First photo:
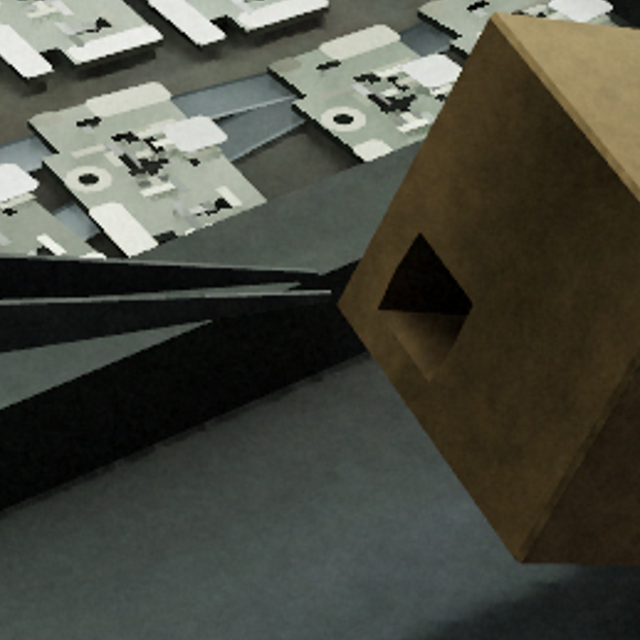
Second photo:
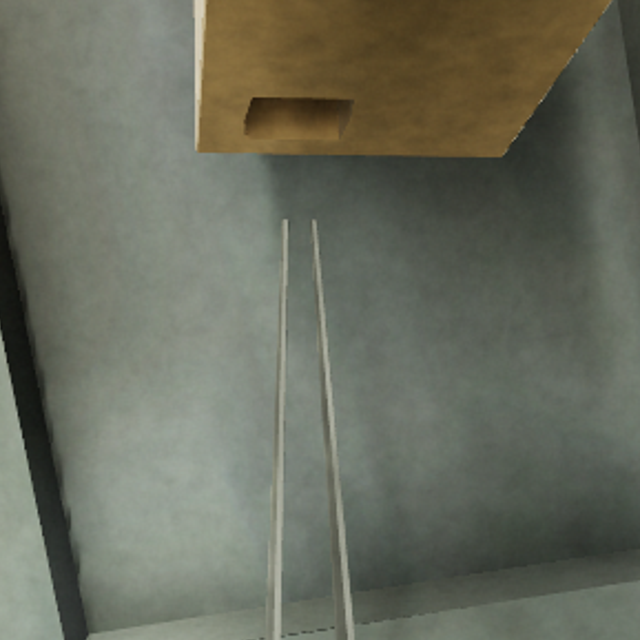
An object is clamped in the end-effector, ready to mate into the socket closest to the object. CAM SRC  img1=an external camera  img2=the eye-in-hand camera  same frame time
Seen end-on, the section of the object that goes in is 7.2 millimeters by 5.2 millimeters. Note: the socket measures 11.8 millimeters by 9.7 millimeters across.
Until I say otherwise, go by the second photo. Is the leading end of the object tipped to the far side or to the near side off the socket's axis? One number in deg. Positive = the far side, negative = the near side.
-7

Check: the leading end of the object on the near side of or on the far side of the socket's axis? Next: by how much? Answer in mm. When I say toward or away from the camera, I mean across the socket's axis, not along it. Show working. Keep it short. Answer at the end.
The second photo: leading end at [299, 220], socket at [297, 119]
The first photo: leading end at [323, 285], socket at [424, 306]
Let g be the gap along the axis, d the offset away from the second photo's camera, and s the offset to the right in the second photo
s ≈ -0.2 mm
In the second photo it looks 10.5 mm out along the axis: 0.89 g + 0.46 d = 10.5
In the first photo it looks -1.4 mm across the axis (down is positive): 0.87 d + 0.49 s = -1.4
Solving: g = 12.6 mm, d = -1.5 mm
Answer: Near side, 1.5 mm

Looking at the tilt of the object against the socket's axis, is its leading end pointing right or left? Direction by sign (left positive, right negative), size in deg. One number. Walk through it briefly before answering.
Leading end at [299, 220]
30 mm back along its center line: [305, 506]
If it were straight, that would be at [309, 504]
The difference has a component of 4.5 px left
At about 9.99 px/mm, that's 4.5 / 9.99 = 0.5 mm
Its tail end leans asin(0.5 / 30) = 1° that way, so its leading end points right
Answer: -1
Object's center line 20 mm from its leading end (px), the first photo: [137, 294]
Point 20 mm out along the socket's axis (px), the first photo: [254, 296]
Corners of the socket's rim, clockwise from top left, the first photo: [417, 228], [475, 306], [431, 385], [375, 307]
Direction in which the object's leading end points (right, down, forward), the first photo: [0.86, -0.05, 0.51]
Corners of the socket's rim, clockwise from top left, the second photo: [248, 97], [357, 99], [342, 140], [241, 138]
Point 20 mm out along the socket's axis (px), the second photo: [303, 291]
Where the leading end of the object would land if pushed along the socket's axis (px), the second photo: [295, 113]
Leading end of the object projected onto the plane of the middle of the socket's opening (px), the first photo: [429, 292]

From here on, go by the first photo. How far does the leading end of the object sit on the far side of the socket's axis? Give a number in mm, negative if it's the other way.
-0.6
